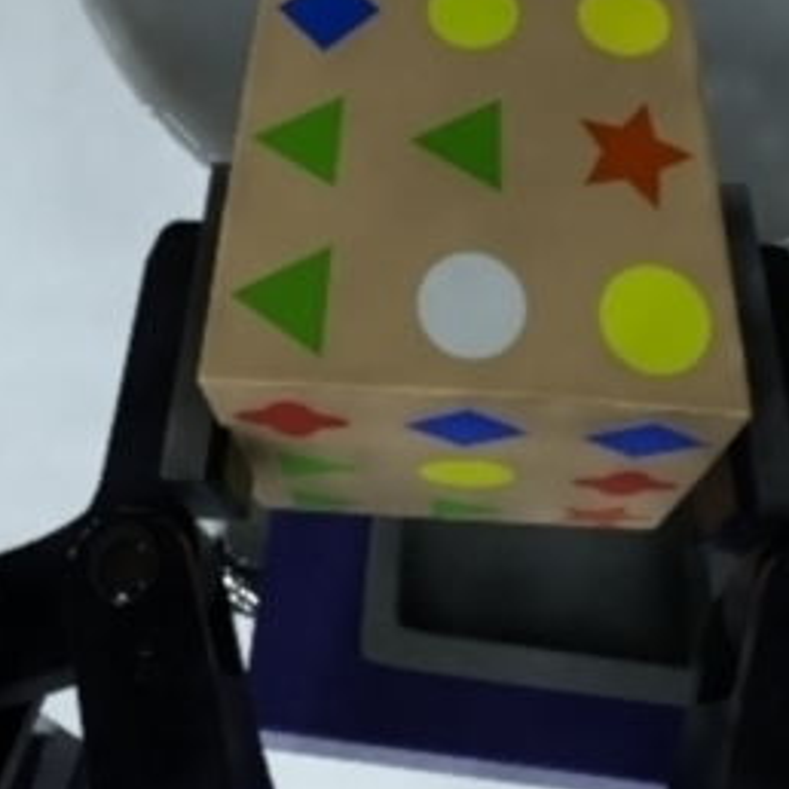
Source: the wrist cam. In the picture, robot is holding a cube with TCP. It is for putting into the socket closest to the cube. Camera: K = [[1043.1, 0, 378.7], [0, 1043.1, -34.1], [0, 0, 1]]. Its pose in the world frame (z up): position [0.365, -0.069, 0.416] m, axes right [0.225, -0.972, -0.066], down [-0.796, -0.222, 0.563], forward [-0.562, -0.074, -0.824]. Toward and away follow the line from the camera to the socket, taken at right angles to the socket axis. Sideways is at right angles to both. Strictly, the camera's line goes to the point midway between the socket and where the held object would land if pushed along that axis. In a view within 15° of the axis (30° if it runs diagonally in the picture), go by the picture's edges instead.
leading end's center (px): (459, 323)
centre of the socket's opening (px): (554, 475)
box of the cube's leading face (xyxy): [262, 160, 659, 531]
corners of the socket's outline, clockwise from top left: (417, 311), (686, 348), (720, 673), (393, 629)
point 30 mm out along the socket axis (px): (593, 420)
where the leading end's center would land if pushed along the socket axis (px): (411, 452)
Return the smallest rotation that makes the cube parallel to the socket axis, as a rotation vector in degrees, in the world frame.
[1, 4, -8]
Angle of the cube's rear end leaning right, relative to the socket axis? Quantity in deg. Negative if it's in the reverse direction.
-5
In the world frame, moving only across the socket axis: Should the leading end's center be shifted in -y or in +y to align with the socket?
-y
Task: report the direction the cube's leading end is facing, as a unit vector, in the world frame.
[-0.93, -0.24, -0.28]
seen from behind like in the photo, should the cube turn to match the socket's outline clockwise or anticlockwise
clockwise
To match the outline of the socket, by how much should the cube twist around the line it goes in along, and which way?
Clockwise, 3°.
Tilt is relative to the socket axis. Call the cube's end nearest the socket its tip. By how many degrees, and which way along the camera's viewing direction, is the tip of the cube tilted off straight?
7° away from the camera
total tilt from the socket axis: 9°
